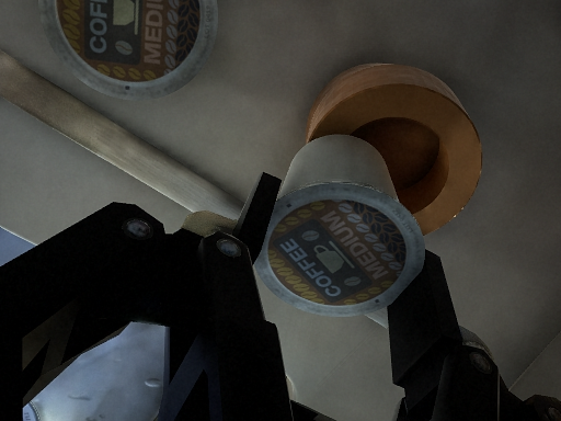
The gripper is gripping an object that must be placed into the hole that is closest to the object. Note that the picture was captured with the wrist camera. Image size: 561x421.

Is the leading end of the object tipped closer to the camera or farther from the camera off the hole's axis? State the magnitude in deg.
Closer, 4°

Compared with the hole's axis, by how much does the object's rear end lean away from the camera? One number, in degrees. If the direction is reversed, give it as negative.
4

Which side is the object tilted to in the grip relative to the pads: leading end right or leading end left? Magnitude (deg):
Left, 3°

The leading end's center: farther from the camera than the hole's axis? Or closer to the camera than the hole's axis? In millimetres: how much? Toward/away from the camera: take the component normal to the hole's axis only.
Farther, 0.8 mm

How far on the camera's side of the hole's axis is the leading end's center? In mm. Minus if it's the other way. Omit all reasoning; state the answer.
-0.8

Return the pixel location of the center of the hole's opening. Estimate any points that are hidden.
[390, 171]

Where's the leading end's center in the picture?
[337, 178]

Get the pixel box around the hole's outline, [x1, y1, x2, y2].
[333, 116, 448, 218]

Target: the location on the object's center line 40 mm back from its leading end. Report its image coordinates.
[336, 246]

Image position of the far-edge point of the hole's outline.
[391, 218]

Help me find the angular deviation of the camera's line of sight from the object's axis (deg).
31°

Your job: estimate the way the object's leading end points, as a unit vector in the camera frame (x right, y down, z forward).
[0.11, -0.57, 0.82]

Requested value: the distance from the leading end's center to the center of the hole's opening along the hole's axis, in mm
1.3 mm

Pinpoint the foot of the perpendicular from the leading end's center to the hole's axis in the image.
[390, 172]

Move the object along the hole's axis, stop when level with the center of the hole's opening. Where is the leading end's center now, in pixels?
[337, 176]

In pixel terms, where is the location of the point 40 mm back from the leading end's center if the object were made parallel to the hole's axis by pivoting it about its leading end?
[335, 239]

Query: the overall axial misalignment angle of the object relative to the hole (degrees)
4°
